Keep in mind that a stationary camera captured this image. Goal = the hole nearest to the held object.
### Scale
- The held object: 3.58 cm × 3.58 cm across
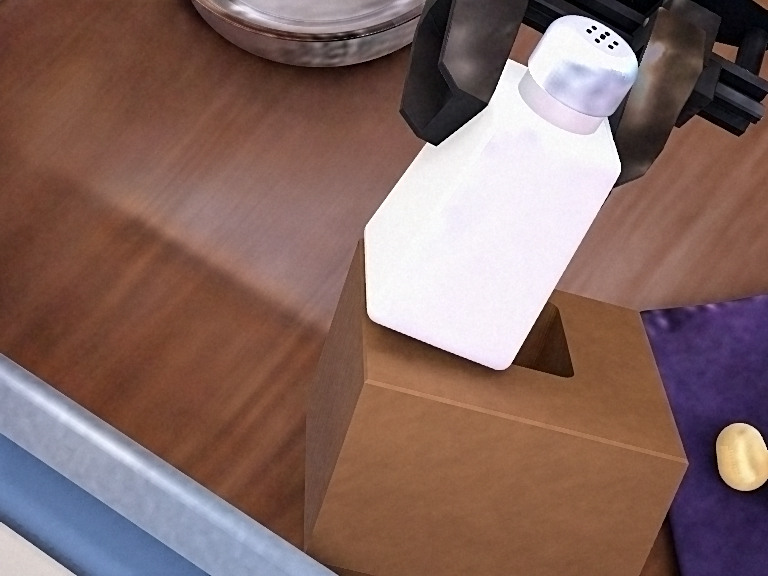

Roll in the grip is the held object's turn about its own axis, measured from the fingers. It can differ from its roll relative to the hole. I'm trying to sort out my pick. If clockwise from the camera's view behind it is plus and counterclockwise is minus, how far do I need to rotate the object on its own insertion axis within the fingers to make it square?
7°

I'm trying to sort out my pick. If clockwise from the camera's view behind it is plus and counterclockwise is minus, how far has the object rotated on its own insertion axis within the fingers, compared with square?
-7°

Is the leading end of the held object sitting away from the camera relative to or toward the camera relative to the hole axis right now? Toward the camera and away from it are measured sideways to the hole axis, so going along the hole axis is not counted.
toward

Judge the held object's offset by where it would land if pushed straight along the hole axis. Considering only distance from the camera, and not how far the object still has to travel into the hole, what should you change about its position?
Move it farther from the camera

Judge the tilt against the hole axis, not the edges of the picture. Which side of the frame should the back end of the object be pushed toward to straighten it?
Left

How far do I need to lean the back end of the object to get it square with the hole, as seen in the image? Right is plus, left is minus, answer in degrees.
-11°

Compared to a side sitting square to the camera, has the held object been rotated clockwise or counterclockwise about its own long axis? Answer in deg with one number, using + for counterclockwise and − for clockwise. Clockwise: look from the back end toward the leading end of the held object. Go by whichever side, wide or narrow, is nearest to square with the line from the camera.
22

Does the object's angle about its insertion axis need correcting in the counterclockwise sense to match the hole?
No.

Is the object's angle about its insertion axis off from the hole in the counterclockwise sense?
Yes.

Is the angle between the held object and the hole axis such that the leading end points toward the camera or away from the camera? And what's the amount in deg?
away, 6°

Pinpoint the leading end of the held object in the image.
[431, 303]

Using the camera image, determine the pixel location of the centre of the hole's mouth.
[490, 320]

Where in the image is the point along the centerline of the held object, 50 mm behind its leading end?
[541, 133]

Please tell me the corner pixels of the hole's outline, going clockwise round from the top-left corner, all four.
[410, 264], [557, 303], [576, 380], [417, 339]

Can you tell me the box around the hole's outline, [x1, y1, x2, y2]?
[410, 264, 576, 380]

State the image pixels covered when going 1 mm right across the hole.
4.3

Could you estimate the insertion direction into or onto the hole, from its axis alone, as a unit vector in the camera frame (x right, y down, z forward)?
[-0.29, 0.86, 0.43]

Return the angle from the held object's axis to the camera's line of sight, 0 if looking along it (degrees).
59°

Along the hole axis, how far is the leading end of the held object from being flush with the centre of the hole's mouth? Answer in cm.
0.62 cm

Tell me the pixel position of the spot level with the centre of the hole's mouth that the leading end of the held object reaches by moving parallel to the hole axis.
[423, 326]
